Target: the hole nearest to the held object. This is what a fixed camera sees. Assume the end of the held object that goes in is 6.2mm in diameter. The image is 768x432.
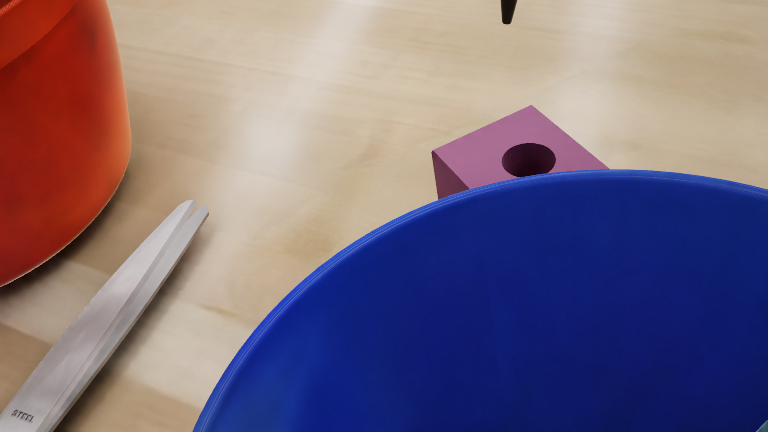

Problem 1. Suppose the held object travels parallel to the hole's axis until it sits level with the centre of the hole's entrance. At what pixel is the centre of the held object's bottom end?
(513, 160)
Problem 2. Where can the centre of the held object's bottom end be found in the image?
(506, 21)
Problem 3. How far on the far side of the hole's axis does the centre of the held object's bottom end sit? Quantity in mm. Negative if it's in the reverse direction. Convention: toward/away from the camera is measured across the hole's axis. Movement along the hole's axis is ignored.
0
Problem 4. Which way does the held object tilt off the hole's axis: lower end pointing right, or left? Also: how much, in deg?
Left, 6.9°
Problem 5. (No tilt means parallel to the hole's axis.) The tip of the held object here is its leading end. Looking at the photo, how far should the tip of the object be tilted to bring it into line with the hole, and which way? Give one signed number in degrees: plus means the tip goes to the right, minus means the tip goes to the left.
6.9°
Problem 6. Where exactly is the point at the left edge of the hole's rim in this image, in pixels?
(501, 161)
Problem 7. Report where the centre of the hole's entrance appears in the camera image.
(528, 160)
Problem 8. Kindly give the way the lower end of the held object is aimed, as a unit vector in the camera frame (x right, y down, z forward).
[0.04, 0.66, 0.75]
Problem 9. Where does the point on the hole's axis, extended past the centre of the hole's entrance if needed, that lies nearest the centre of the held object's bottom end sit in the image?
(524, 20)
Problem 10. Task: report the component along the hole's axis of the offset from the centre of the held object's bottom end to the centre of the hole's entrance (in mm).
31 mm
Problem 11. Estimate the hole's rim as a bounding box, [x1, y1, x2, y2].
[501, 143, 555, 178]
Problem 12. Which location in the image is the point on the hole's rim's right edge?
(556, 158)
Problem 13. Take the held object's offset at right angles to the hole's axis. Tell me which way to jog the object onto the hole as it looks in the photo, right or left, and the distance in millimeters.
Right, 3 millimeters
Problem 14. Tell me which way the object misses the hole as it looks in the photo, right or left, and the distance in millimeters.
Left, 3 millimeters
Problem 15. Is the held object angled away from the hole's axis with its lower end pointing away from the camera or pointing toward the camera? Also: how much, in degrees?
Away, 3.3°
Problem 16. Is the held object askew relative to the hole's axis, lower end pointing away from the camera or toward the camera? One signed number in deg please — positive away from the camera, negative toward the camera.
+3.3
